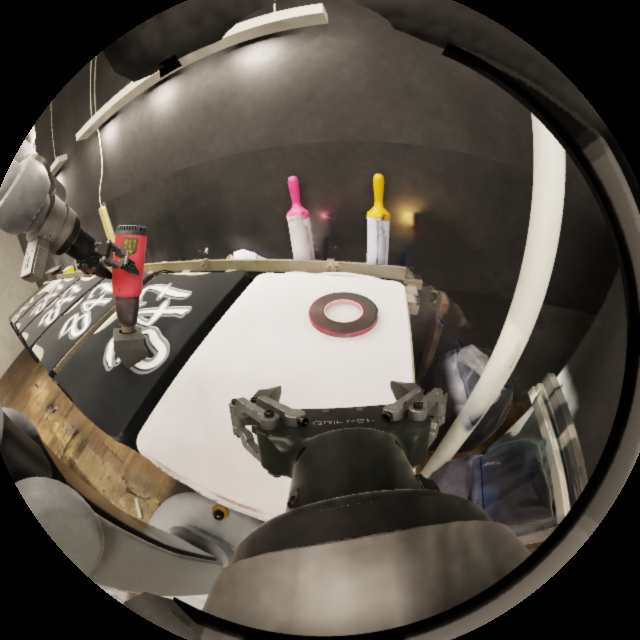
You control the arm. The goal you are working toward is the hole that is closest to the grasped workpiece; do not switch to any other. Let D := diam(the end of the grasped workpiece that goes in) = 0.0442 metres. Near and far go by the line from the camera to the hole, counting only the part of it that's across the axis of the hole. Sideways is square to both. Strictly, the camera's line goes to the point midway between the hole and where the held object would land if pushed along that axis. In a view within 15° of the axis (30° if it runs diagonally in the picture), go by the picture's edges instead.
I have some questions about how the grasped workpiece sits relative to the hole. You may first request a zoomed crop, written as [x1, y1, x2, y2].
[80, 260, 180, 360]
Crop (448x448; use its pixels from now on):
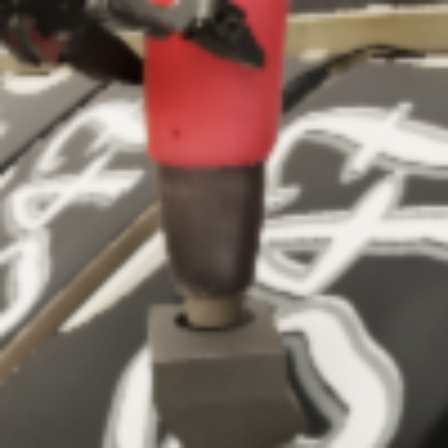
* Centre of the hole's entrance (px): [215, 318]
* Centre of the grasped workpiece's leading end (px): [216, 318]
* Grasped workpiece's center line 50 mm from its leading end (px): [212, 219]
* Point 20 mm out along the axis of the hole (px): [213, 280]
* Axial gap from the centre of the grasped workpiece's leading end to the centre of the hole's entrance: 3.9 mm
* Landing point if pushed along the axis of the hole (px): [216, 325]
